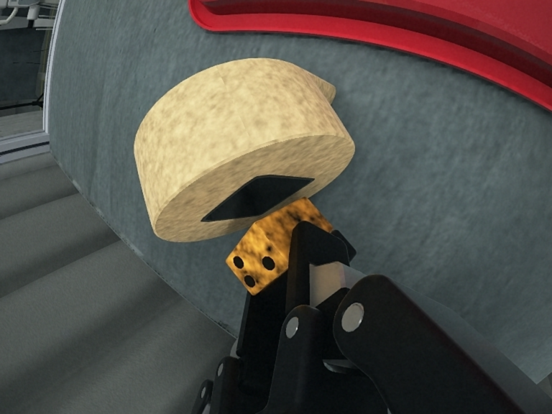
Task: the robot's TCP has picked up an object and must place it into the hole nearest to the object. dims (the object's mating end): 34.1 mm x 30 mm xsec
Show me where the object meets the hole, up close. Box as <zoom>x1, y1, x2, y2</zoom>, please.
<zoom>160, 130, 360, 330</zoom>
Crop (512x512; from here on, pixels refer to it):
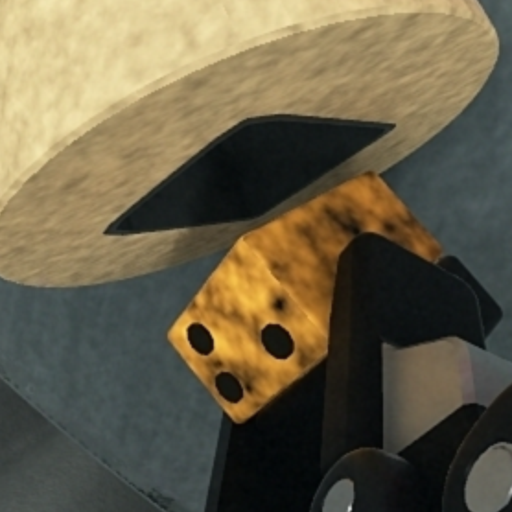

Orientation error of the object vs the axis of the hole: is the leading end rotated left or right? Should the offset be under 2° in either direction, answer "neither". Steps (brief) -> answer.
Leading end at (269, 249)
10 mm back along its center line: (310, 298)
If it were straight, that would be at (295, 307)
The difference has a component of 17.7 px right
At about 6.47 px/mm, that's 17.7 / 6.47 = 2.7 mm
Its back end leans asin(2.7 / 10) = 16° that way, so its leading end points left
=> left

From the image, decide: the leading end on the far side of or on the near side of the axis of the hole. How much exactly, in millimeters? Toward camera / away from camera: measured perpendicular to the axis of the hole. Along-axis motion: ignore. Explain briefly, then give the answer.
Leading end at (269, 249), hole at (253, 178)
Gap along the axis ≈ 12.1 mm
Pushed straight in, it lands at (239, 181)
Its miss has a component of 2.6 px to the near side
Scale that way ≈ 1.75 px/mm
Offset = 2.6 / 1.75 = 1.5 mm
=> 1.5 mm to the near side

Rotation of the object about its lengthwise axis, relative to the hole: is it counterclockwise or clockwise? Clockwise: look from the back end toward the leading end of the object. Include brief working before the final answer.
Across its leading end, its midline runs from (231, 294) to (314, 195)
Matched to the hole, that would run from (222, 300) to (324, 191)
So it's rolled about 11° counterclockwise
=> counterclockwise

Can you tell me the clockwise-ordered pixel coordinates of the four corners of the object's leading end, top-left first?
(239, 234), (373, 165), (289, 259), (162, 336)

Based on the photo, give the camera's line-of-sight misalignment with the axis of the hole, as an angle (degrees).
74

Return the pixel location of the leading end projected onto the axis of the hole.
(283, 245)
